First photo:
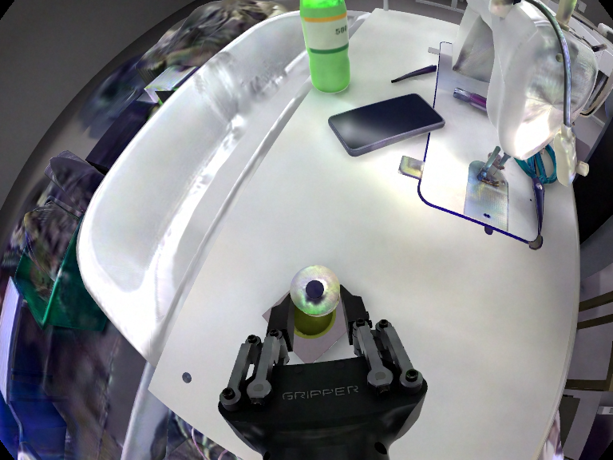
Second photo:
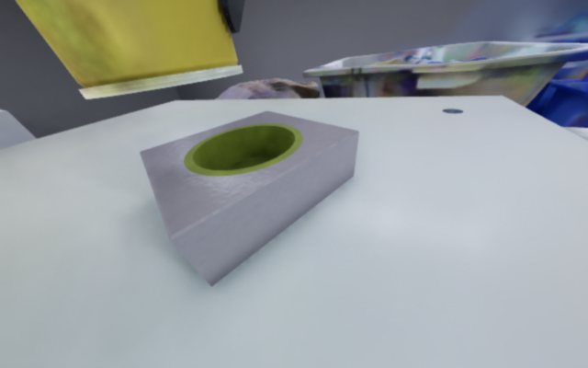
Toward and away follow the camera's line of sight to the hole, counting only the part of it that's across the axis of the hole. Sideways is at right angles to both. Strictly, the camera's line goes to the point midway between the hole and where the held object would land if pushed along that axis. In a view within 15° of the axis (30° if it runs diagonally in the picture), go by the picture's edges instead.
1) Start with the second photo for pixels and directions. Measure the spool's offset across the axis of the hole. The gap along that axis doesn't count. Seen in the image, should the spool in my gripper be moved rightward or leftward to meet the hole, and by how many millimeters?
Rightward, 14.5 mm
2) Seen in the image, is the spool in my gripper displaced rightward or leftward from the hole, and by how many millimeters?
Leftward, 14.5 mm
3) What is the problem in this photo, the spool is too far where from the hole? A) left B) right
A
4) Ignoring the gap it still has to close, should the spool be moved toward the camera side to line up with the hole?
No
